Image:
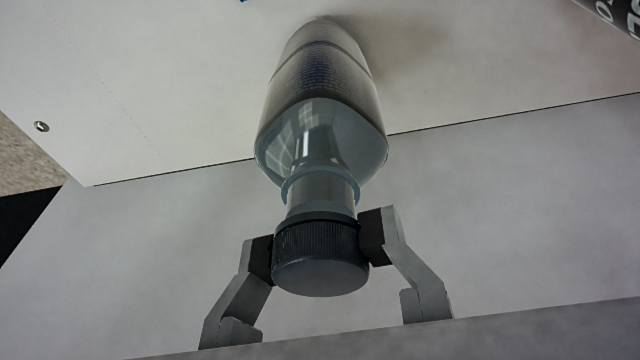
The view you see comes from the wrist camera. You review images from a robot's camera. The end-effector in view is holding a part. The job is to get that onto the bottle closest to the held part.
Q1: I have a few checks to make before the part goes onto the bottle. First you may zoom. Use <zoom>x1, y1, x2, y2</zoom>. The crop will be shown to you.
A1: <zoom>250, 160, 400, 310</zoom>
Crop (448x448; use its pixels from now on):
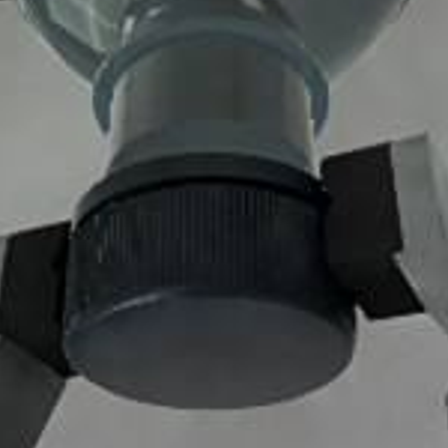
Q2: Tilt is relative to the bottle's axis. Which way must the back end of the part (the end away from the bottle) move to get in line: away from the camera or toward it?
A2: Toward it
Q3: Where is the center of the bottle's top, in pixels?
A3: [210, 188]
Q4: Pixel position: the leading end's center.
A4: [210, 230]
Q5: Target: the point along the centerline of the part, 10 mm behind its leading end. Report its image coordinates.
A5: [210, 295]
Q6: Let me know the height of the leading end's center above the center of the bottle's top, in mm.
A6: 11.0
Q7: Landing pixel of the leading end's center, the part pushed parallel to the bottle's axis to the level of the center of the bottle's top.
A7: [210, 168]
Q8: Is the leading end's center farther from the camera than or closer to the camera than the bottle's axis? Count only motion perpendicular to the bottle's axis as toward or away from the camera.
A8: Closer
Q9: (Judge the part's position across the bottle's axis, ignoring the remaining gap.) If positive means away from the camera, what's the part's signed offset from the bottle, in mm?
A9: -5.1 mm
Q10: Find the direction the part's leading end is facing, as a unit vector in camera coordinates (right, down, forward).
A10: [0.00, -0.77, 0.64]
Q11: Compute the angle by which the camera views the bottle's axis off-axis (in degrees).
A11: 53
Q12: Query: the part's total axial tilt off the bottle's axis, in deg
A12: 4
